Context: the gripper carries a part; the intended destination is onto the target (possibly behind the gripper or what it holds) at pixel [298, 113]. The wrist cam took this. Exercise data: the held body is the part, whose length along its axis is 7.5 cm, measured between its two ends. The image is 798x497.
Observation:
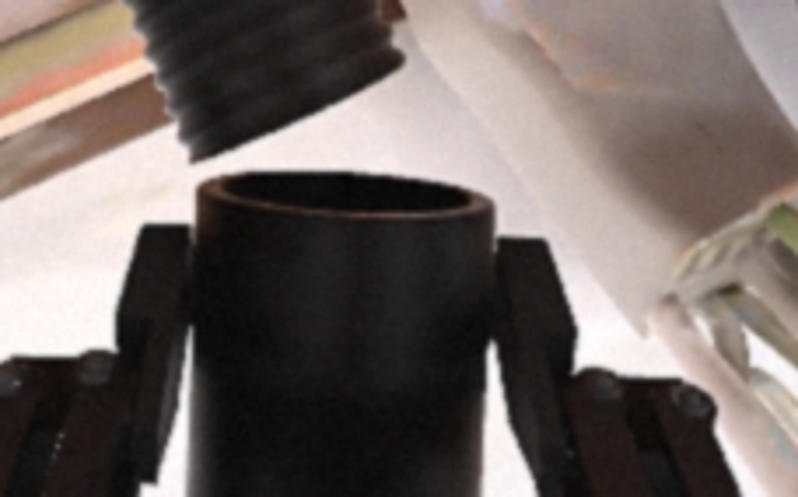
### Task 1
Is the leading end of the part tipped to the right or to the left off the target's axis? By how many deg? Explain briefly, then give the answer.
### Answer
Leading end at [345, 190]
30 mm back along its center line: [336, 412]
If it were straight, that would be at [432, 395]
The difference has a component of 96.1 px to the left
At about 7.19 px/mm, that's 96.1 / 7.19 = 13.4 mm
Its rear end leans asin(13.4 / 30) = 27° that way, so its leading end points to the right
Answer: 27 degrees right
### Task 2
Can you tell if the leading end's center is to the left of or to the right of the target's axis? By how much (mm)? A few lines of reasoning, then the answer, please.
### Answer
Leading end at [345, 190], target at [298, 113]
Gap along the axis ≈ 12.6 mm
Pushed straight on, it lands at [310, 108]
Its miss has a component of 13.3 px to the right
Scale that way ≈ 6.84 px/mm
Offset = 13.3 / 6.84 = 1.9 mm
Answer: 1.9 mm right
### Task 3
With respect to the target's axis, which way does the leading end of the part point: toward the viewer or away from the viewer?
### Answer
Toward
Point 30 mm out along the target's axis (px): [382, 312]
